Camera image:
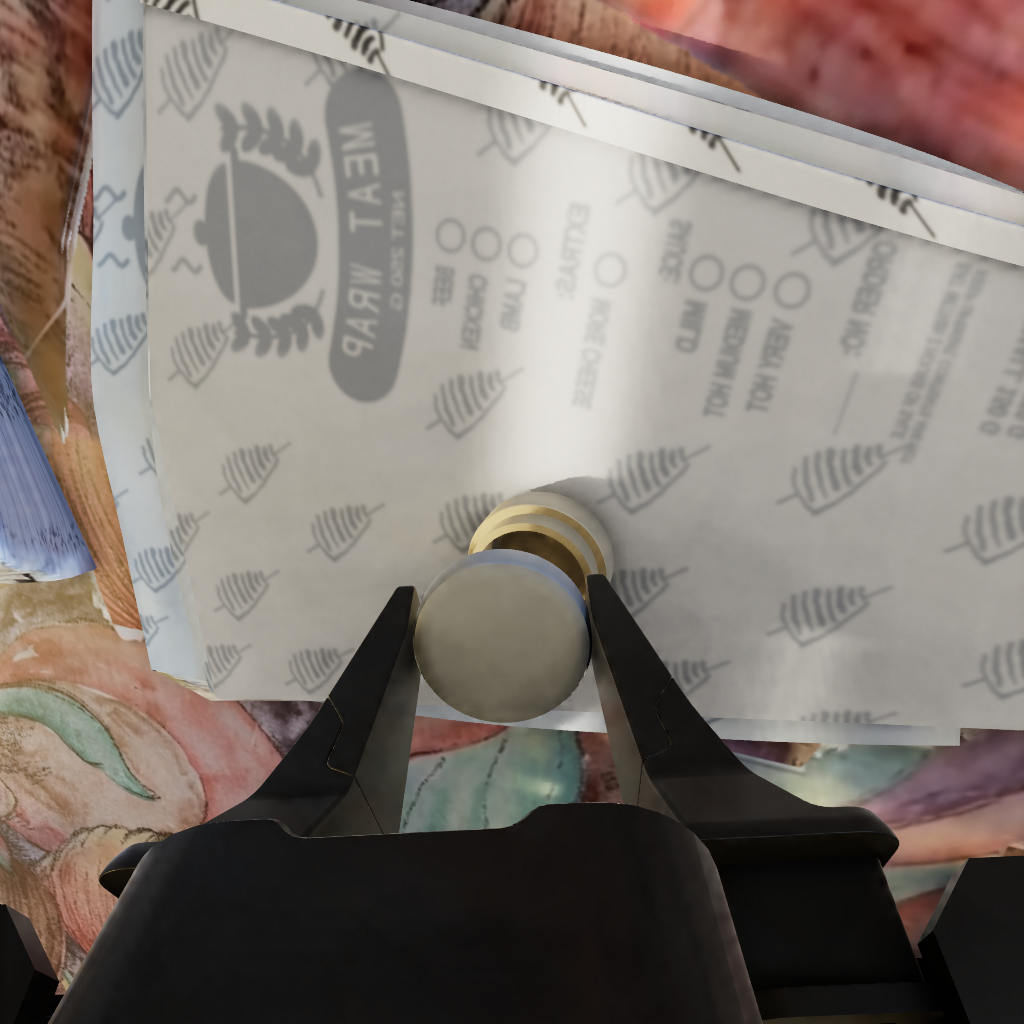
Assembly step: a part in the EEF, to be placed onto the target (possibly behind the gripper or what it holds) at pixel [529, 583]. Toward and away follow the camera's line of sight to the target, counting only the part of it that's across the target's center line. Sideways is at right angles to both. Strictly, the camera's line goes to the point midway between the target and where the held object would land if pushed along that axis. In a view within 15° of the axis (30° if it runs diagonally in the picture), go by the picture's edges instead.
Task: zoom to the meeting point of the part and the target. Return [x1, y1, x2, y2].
[350, 500, 640, 790]
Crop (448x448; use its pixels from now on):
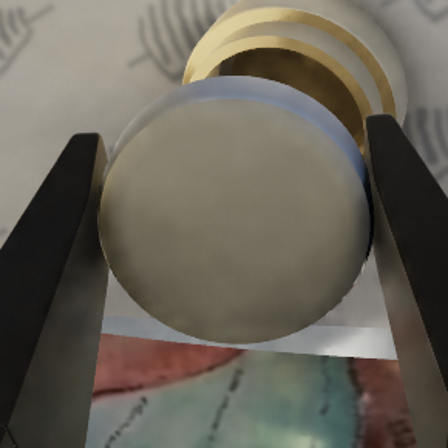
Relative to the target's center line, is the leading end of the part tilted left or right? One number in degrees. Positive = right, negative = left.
-10
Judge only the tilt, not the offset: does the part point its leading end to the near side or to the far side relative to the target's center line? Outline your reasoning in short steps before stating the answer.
Leading end at (237, 200)
10 mm back along its center line: (233, 232)
If it were straight, that would be at (217, 235)
The difference has a component of 9.8 px to the near side
At about 5.92 px/mm, that's 9.8 / 5.92 = 1.7 mm
Its back end leans asin(1.7 / 10) = 10° that way, so its leading end points to the far side
Answer: far side
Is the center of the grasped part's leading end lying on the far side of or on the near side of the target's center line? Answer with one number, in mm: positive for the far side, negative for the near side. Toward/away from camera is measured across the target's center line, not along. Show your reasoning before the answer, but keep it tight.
Leading end at (237, 200), target at (277, 129)
Gap along the axis ≈ 24.5 mm
Pushed straight on, it lands at (278, 127)
Its miss has a component of 2.7 px to the near side
Scale that way ≈ 5.19 px/mm
Offset = 2.7 / 5.19 = 0.5 mm
Answer: -0.5
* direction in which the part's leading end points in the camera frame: [0.05, -0.29, 0.96]
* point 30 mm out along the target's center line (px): (224, 221)
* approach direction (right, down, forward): [0.27, -0.35, 0.90]
